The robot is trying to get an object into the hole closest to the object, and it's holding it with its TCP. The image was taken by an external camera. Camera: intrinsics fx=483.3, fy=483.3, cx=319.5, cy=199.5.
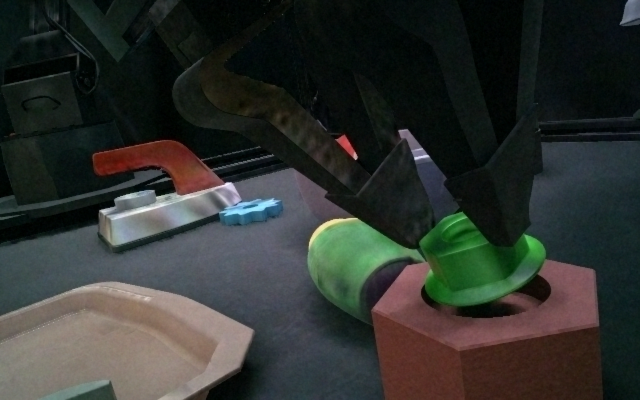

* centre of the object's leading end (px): [482, 269]
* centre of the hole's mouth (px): [483, 288]
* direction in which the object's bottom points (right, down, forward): [0.45, 0.86, 0.25]
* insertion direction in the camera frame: [0.17, 0.96, 0.21]
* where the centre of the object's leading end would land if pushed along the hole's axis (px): [484, 288]

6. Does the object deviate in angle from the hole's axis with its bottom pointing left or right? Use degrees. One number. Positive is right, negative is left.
16

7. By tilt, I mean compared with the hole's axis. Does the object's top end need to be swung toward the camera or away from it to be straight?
The top end needs to be swung away from the camera.

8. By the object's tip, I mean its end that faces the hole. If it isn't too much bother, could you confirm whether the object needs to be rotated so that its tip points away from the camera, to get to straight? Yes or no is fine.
No

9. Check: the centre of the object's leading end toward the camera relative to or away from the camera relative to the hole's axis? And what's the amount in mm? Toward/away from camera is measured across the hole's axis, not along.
0 mm
